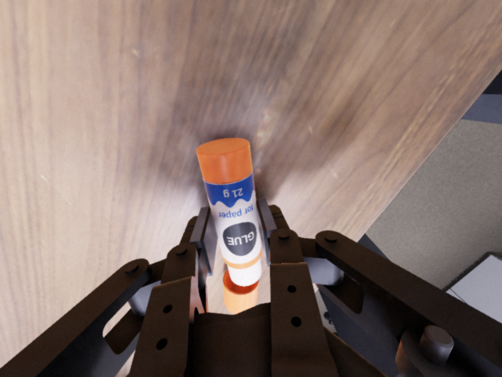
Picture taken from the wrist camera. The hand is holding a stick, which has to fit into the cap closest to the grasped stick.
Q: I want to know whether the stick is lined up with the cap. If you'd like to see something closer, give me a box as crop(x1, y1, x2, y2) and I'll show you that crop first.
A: crop(160, 160, 310, 310)
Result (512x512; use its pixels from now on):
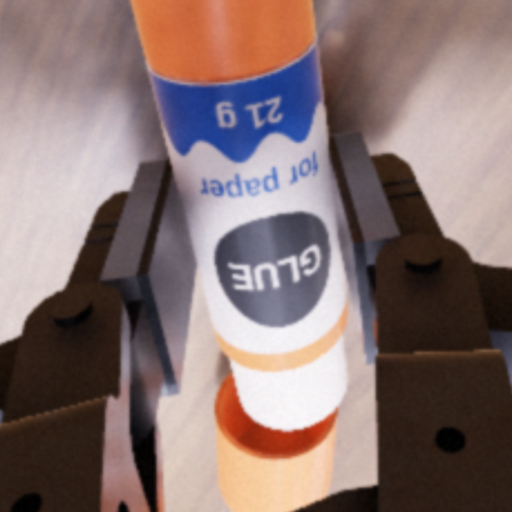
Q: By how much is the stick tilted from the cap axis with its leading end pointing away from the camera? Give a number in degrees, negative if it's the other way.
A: 3
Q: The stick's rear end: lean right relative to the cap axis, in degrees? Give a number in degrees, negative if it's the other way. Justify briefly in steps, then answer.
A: Leading end at (292, 380)
50 mm back along its center line: (260, 204)
If it were straight, that would be at (299, 195)
The difference has a component of 38.5 px left
At about 5.28 px/mm, that's 38.5 / 5.28 = 7.3 mm
Its rear end leans asin(7.3 / 50) = 8° that way, so its leading end points right
=> -8
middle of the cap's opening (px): (276, 403)
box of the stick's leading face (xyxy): [238, 336, 347, 430]
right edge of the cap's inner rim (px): (332, 404)
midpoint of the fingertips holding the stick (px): (259, 207)
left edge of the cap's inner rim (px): (220, 402)
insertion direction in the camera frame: [-0.04, 0.89, 0.44]
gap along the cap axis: 6.6 mm
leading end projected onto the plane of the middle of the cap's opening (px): (291, 400)
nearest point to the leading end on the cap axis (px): (276, 382)
